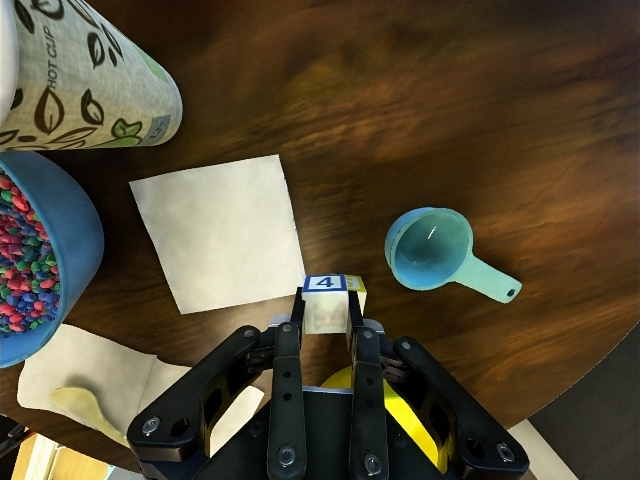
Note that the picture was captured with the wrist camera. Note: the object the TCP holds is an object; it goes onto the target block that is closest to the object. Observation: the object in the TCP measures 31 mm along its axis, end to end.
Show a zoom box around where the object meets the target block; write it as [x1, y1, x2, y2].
[290, 230, 420, 360]
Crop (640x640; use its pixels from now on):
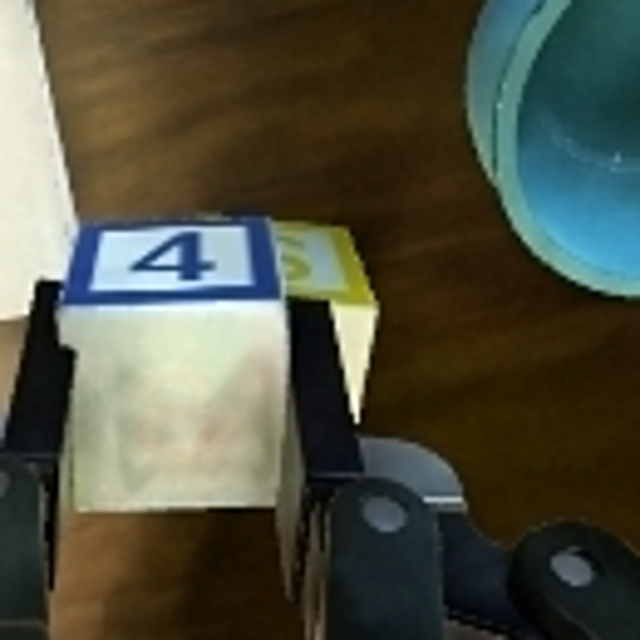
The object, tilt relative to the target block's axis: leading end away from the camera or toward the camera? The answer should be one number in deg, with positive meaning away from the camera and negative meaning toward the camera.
+5
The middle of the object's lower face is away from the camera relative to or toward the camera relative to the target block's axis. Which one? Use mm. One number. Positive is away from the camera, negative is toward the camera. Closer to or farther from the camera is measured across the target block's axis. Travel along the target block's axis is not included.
-16.2
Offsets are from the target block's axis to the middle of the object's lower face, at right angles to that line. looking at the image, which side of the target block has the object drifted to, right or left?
left
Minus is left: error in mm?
-13.5 mm
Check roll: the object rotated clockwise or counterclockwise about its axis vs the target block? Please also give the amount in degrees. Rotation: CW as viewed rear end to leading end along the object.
Counterclockwise, 10°
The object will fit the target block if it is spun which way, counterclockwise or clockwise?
clockwise
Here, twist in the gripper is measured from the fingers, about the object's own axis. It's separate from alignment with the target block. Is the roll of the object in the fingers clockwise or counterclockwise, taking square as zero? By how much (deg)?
Counterclockwise, 8°
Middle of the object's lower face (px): (180, 308)
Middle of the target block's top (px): (274, 380)
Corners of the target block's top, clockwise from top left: (193, 290), (380, 307), (352, 467), (173, 451)
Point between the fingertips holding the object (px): (180, 343)
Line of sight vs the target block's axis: 33°
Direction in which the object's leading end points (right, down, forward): [0.03, -0.21, 0.98]
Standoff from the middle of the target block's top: 2.3 mm
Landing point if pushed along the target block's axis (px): (179, 301)
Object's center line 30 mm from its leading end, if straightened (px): (185, 422)
